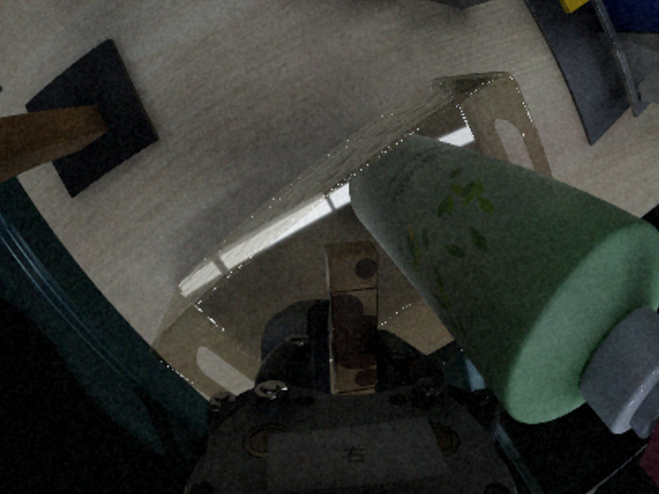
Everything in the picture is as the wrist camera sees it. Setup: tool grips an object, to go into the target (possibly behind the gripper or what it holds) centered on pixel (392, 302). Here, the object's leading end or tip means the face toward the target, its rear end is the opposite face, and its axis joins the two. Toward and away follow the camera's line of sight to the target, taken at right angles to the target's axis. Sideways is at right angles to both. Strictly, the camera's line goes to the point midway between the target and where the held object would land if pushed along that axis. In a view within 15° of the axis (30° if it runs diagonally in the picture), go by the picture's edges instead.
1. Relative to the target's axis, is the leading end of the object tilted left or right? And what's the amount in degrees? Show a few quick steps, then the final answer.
Leading end at (350, 326)
10 mm back along its center line: (353, 337)
If it were straight, that would be at (354, 337)
The difference has a component of 1.0 px left
At about 1.97 px/mm, that's 1.0 / 1.97 = 0.5 mm
Its rear end leans asin(0.5 / 10) = 3° that way, so its leading end points right
Final answer: Right, 3°
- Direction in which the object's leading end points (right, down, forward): [-0.15, -0.50, 0.86]
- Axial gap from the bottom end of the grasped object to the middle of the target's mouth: 15.0 mm
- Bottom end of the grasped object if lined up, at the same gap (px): (402, 316)
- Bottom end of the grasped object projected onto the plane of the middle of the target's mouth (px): (343, 310)
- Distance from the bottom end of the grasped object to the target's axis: 29.3 mm
